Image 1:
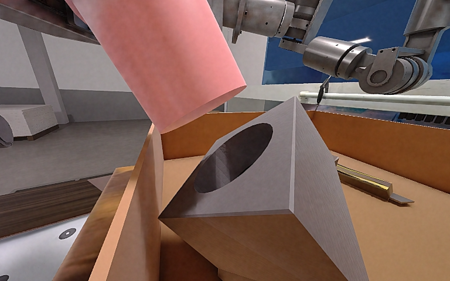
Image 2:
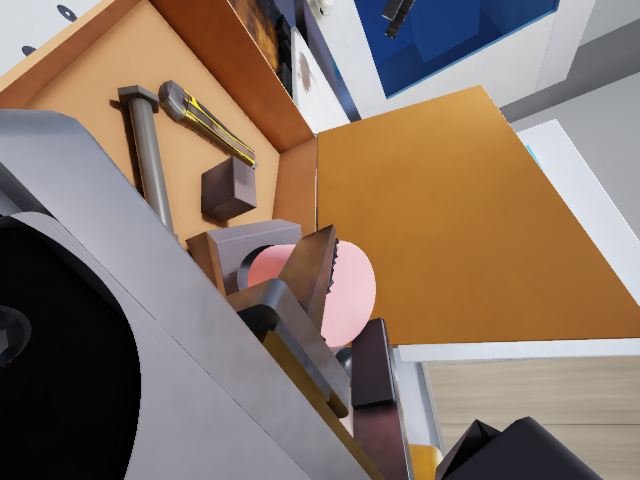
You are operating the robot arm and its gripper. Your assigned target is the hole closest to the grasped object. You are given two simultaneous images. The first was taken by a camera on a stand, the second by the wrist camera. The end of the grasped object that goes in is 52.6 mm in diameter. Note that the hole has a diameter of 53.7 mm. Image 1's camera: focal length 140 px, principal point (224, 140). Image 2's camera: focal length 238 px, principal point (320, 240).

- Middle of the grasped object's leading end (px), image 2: (280, 278)
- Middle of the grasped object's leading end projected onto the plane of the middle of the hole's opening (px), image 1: (234, 146)
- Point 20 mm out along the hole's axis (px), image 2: (277, 282)
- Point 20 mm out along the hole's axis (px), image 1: (207, 126)
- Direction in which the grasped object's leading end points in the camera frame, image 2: [-0.59, 0.01, 0.81]
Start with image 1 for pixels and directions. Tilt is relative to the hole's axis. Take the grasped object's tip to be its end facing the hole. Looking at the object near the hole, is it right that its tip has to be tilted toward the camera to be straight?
No
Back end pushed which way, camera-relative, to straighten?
Toward the camera.
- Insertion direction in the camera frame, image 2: [-0.53, -0.19, 0.82]
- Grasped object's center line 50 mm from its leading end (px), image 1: (153, 20)
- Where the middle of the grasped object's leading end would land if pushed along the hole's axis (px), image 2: (268, 268)
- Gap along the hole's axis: 2.71 cm
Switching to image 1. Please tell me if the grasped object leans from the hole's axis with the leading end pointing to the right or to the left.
Left
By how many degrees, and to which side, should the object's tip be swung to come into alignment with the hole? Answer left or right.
11 degrees, right
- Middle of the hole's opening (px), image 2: (268, 274)
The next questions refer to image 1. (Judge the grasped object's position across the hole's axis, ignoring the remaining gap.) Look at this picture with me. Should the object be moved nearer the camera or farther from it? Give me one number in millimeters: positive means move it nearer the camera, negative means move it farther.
+4.3 mm
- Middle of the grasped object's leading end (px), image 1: (204, 110)
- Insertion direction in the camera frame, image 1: [0.62, 0.74, 0.24]
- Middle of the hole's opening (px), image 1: (230, 153)
